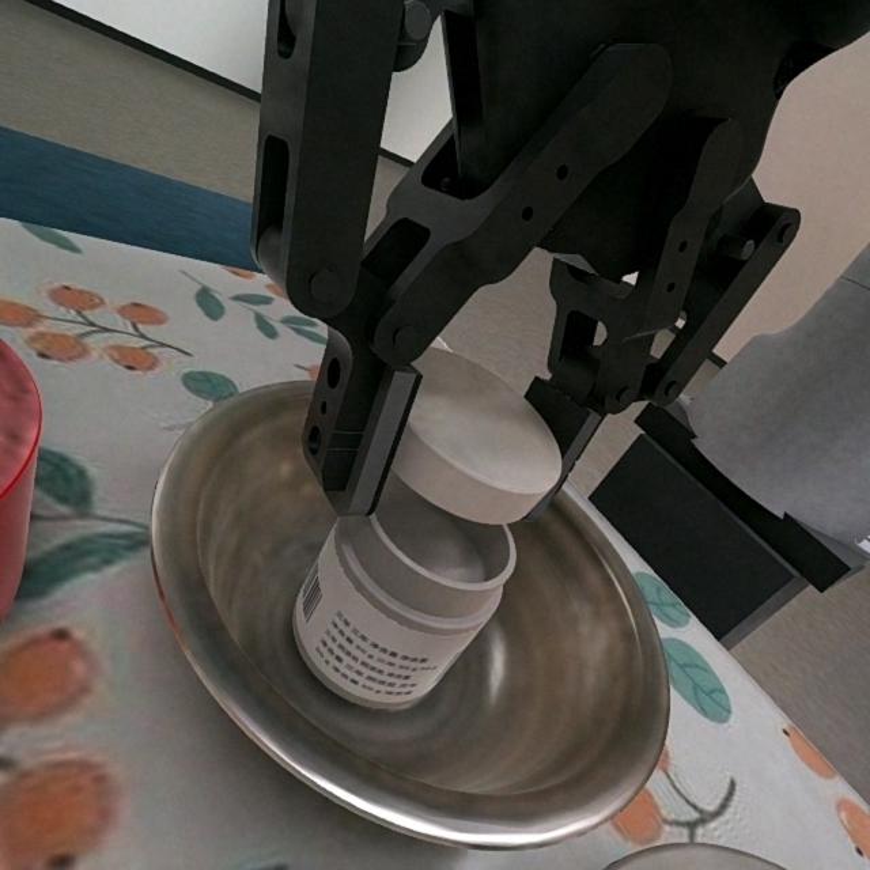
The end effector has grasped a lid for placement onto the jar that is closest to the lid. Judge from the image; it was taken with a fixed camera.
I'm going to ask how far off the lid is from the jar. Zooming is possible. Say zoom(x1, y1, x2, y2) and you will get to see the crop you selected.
zoom(230, 280, 590, 640)
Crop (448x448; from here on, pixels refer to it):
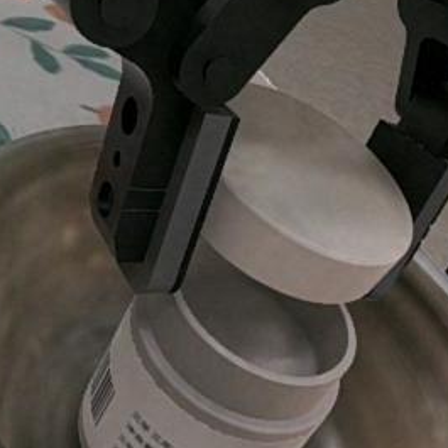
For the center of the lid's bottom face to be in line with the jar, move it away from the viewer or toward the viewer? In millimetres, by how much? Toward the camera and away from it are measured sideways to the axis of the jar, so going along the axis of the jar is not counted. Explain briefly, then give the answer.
Bottom at [277, 205], jar at [265, 298]
Gap along the axis ≈ 14.9 mm
Pushed straight on, it lands at [246, 256]
Its miss has a component of 24.9 px away from the viewer
Scale that way ≈ 2.7 px/mm
Offset = 24.9 / 2.7 = 9.2 mm
=> 9.2 mm toward
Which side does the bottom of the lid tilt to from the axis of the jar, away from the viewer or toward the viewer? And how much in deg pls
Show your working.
If it were straight, the lid would be seen about 61° from end-on
It's seen about 59° from end-on
Its tail end leans 61 - 59 = 2° toward the viewer, so its bottom points away from the viewer
=> 2° away
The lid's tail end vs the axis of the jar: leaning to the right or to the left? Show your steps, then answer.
Bottom at [277, 205]
10 mm back along its center line: [303, 171]
If it were straight, that would be at [300, 167]
The difference has a component of 4.2 px to the right
At about 5.0 px/mm, that's 4.2 / 5.0 = 0.8 mm
Its tail end leans asin(0.8 / 10) = 5° that way, so its bottom points to the left
=> right
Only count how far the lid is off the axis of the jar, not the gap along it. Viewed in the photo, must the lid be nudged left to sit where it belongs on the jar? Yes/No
No
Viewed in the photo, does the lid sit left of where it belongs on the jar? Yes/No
Yes
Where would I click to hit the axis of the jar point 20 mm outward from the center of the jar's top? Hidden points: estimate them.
[312, 227]
